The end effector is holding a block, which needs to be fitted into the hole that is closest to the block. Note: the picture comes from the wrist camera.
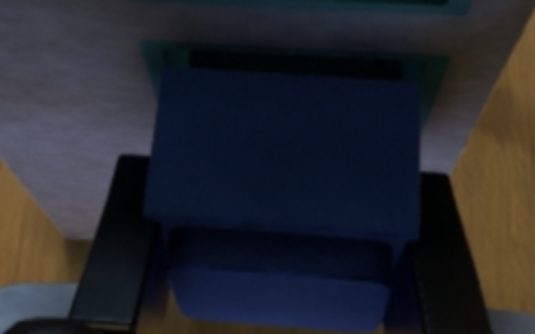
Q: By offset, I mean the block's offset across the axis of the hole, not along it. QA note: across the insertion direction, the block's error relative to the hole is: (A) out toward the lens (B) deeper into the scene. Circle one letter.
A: A

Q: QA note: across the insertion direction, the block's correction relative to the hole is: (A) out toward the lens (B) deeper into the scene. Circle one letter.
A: B

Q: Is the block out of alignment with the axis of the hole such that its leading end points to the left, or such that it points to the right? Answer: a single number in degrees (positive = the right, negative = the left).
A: 1

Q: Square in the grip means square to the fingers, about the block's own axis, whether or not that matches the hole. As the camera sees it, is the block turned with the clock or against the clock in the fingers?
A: against

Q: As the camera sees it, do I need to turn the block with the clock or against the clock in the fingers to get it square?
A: with

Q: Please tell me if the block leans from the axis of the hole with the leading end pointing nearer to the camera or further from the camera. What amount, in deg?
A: 5° further

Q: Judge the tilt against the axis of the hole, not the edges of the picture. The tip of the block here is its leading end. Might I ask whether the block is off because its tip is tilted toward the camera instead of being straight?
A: No

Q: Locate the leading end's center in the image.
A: (290, 122)

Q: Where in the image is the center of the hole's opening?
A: (292, 99)

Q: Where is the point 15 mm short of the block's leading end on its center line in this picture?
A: (282, 232)

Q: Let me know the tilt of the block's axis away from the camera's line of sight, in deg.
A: 67

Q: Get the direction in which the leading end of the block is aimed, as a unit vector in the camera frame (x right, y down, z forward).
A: [0.09, -0.87, 0.49]

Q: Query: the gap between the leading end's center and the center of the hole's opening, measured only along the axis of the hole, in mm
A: 3.9

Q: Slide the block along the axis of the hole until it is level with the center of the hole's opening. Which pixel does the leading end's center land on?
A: (291, 95)

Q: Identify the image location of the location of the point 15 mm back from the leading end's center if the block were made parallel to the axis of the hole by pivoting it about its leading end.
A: (284, 235)
